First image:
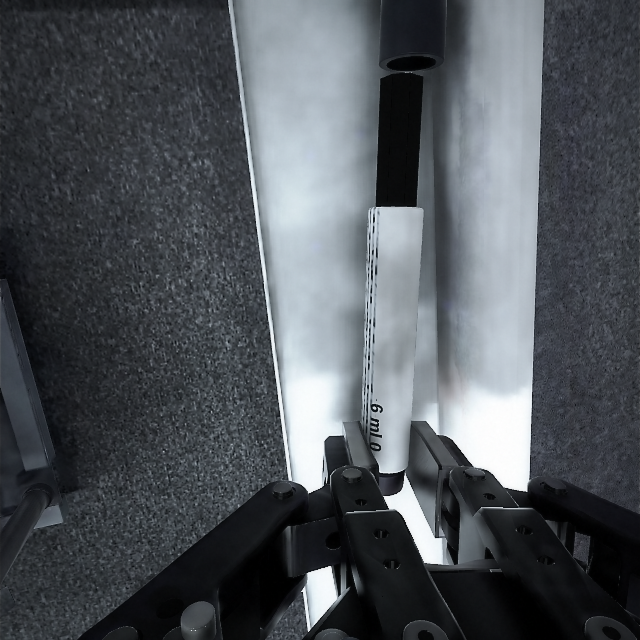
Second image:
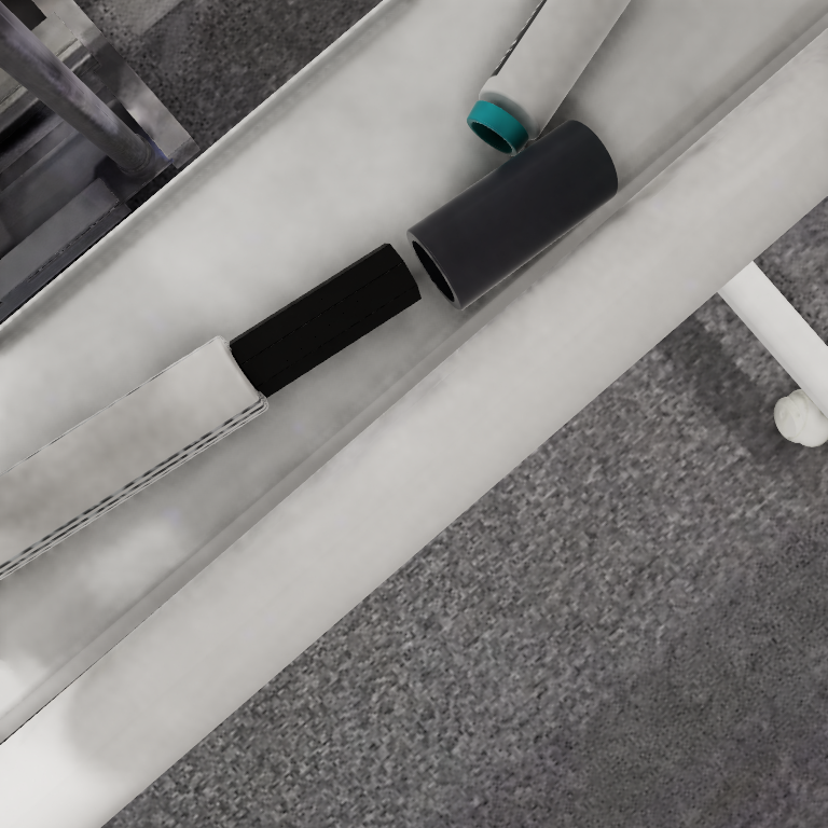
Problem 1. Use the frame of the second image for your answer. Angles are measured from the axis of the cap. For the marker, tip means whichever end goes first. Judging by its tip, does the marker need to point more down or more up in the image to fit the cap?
up
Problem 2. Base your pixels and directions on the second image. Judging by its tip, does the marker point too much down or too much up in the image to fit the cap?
down
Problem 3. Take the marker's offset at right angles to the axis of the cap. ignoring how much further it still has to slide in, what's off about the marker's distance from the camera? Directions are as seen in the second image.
it's too close
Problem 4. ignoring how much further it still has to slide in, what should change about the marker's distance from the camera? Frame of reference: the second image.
make it farther
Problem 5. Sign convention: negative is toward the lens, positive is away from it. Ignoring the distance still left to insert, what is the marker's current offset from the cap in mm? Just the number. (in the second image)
-0.8
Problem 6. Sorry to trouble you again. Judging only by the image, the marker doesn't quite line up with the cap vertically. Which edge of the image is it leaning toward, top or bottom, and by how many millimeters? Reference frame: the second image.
Top, 3.7 mm
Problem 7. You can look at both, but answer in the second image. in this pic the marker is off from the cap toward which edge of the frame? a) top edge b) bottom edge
a
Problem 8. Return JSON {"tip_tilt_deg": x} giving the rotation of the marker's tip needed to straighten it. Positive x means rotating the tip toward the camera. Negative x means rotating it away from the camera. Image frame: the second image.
{"tip_tilt_deg": 3}
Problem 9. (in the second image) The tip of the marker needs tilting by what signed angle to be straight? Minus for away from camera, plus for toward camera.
+3°
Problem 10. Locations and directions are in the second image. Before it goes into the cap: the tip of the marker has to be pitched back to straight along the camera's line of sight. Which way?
Toward the lens
